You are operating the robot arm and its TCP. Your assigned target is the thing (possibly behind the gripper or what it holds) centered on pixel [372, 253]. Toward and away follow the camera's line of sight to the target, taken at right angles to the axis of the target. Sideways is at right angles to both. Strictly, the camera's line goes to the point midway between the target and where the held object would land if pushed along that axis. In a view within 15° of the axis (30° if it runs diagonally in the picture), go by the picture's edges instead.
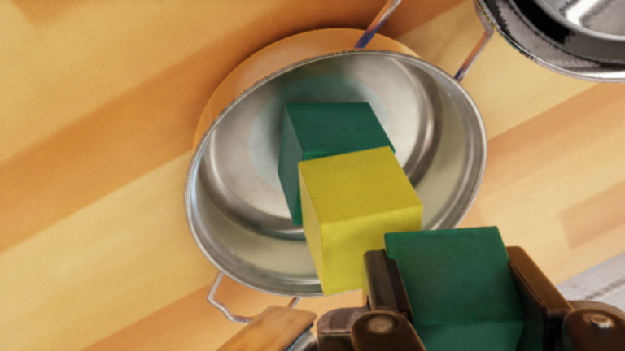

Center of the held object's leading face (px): (436, 265)
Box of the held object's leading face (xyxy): [380, 224, 497, 303]
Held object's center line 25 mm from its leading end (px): (455, 345)
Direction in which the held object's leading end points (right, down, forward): [-0.04, -0.65, 0.76]
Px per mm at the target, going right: 3.5
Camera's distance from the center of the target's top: 18.4 cm
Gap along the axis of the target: 12.2 mm
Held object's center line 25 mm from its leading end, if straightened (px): (475, 340)
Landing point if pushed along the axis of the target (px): (420, 235)
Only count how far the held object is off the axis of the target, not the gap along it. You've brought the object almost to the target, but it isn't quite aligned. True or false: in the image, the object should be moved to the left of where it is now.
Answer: True
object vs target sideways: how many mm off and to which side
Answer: 14.4 mm, right
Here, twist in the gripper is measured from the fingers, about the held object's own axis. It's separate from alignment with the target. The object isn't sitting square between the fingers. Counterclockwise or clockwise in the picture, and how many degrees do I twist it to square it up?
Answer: Clockwise, 1.5°
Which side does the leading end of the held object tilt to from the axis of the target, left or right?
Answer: Right
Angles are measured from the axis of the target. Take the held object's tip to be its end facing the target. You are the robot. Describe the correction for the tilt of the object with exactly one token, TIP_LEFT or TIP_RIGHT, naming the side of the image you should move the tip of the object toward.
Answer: TIP_LEFT
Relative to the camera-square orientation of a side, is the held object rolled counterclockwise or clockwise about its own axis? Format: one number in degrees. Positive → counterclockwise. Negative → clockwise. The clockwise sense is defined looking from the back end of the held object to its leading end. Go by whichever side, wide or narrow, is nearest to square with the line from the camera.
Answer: -13.2
